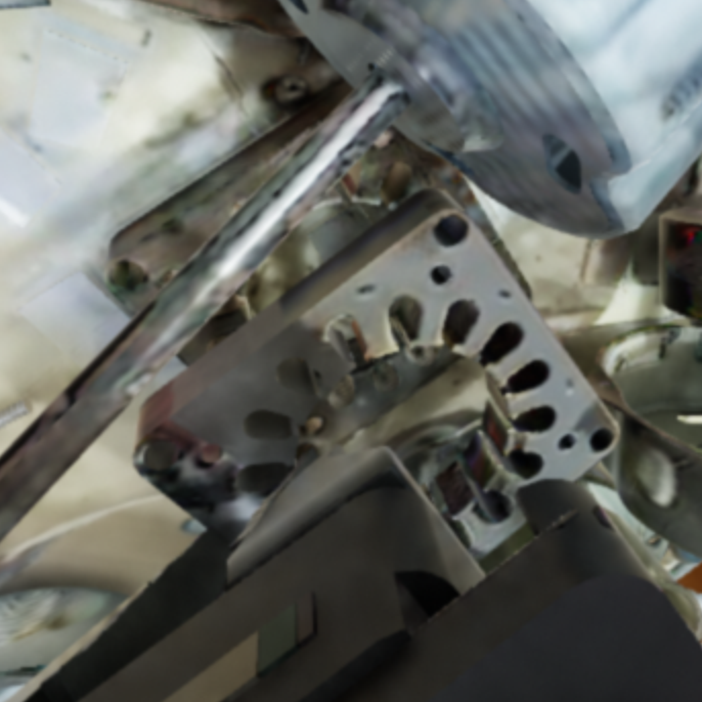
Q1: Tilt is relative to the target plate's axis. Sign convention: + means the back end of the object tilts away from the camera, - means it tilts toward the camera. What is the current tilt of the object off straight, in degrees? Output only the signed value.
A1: -4
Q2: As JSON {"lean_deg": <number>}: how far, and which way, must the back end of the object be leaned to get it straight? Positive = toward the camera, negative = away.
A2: {"lean_deg": -4}
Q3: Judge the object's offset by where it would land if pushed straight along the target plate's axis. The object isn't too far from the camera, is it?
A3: Yes, it is.
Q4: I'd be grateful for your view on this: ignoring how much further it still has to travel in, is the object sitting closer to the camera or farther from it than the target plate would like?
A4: farther
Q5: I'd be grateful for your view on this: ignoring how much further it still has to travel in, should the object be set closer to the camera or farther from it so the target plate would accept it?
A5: closer
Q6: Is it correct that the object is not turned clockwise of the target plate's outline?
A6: Yes
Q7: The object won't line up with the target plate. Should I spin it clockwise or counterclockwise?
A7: Spin it 3° clockwise.
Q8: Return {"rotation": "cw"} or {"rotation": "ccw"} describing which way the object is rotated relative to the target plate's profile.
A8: {"rotation": "ccw"}
